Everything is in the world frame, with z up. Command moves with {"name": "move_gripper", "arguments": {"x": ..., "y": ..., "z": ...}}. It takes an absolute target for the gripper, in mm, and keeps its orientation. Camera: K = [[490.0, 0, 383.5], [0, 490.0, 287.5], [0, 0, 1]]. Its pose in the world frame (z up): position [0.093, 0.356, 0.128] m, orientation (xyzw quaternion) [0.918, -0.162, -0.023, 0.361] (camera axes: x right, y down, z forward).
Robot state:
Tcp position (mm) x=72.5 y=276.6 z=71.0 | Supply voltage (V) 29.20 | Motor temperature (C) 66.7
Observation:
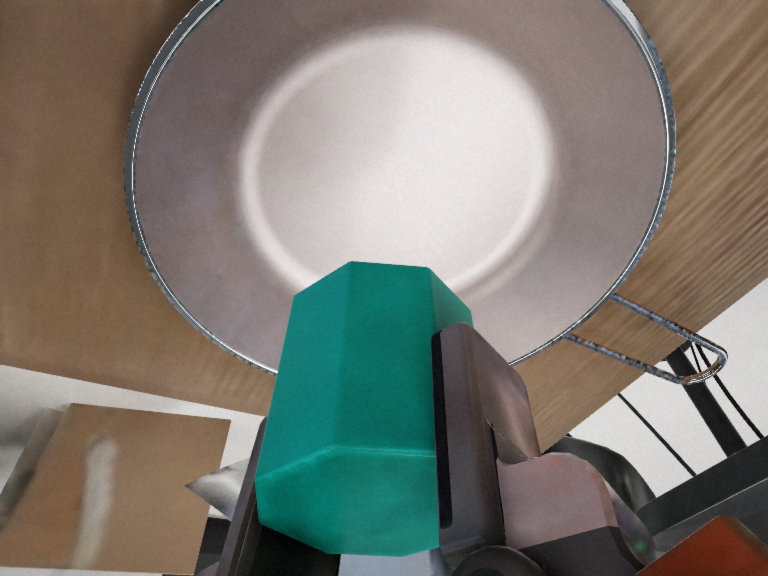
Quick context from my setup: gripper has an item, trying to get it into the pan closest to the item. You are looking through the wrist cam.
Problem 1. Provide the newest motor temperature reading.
66.7 C
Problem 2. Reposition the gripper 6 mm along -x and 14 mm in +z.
{"name": "move_gripper", "arguments": {"x": 66.5, "y": 276.6, "z": 85.0}}
